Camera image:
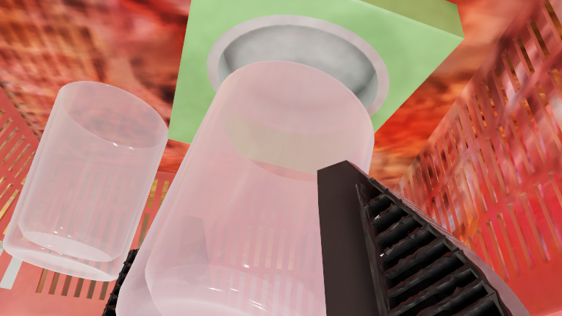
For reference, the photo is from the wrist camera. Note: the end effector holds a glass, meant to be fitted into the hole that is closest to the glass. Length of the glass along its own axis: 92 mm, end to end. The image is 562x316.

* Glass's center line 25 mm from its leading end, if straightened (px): (288, 182)
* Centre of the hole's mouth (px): (298, 84)
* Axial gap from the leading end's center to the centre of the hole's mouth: 23.1 mm

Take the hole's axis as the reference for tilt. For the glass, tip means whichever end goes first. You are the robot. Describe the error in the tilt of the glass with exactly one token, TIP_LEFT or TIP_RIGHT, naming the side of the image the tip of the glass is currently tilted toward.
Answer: TIP_RIGHT

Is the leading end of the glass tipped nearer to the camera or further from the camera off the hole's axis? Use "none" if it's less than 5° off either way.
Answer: Further

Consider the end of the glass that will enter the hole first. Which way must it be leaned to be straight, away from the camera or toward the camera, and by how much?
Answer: Toward the camera, 16.0°
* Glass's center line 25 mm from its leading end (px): (279, 169)
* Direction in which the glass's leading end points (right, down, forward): [0.22, -0.64, 0.74]
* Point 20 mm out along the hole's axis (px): (295, 121)
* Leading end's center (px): (293, 127)

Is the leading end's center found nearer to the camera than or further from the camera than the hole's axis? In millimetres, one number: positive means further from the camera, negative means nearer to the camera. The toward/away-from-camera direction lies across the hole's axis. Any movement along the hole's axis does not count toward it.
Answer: 0.1

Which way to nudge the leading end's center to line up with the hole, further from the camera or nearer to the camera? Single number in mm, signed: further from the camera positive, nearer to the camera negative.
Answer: -0.1
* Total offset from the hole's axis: 0.7 mm
